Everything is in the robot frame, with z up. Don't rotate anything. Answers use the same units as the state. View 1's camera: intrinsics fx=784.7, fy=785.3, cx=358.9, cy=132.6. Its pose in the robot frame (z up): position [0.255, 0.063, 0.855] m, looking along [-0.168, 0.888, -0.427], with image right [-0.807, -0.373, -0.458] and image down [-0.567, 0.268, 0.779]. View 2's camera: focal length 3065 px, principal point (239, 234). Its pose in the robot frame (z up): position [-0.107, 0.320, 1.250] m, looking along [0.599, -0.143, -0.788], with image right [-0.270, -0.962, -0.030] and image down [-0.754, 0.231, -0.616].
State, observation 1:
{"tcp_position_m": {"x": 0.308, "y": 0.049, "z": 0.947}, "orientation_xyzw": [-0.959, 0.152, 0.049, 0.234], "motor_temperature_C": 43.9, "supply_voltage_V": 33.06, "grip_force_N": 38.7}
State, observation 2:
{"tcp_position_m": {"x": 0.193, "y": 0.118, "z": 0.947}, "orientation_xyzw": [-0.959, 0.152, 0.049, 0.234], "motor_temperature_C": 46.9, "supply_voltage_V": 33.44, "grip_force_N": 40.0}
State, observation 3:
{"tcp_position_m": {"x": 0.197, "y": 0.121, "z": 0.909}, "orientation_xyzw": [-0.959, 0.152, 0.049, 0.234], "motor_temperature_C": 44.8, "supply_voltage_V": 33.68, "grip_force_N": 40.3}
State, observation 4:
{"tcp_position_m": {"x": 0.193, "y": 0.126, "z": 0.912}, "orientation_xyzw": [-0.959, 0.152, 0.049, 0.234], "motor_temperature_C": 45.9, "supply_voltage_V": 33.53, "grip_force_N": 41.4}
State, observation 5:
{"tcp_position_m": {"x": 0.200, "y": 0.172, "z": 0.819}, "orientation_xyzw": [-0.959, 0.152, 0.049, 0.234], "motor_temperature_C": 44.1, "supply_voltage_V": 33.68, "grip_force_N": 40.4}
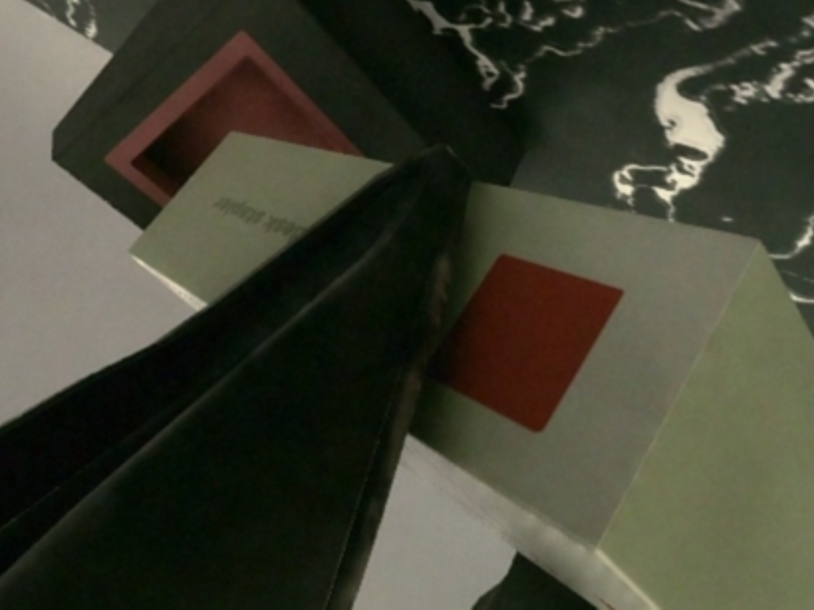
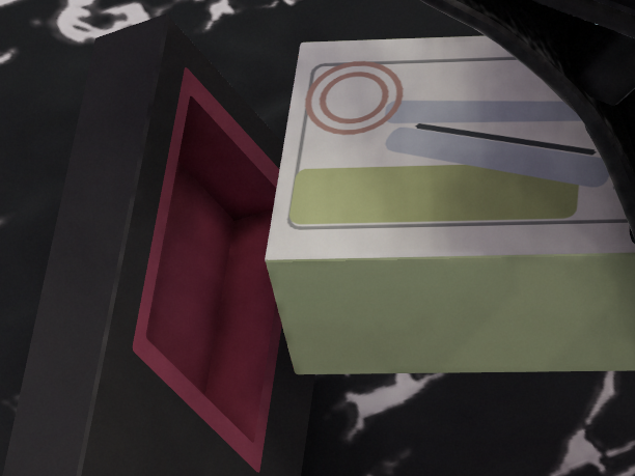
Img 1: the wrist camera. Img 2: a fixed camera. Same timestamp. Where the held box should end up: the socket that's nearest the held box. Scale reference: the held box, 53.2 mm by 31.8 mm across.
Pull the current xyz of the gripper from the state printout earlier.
{"x": 0.200, "y": 0.172, "z": 0.819}
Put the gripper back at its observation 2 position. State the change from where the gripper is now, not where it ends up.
{"x": -0.007, "y": -0.054, "z": 0.128}
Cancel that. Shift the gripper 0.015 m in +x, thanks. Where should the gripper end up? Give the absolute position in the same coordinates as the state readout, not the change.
{"x": 0.215, "y": 0.172, "z": 0.819}
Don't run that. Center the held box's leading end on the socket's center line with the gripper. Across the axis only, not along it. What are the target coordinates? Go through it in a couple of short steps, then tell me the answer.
Now at {"x": 0.200, "y": 0.172, "z": 0.819}
Move by {"x": -0.002, "y": -0.005, "z": -0.009}
x: 0.200 - 0.002 = 0.198
y: 0.172 - 0.005 = 0.167
z: 0.819 - 0.009 = 0.810
=> {"x": 0.198, "y": 0.167, "z": 0.810}
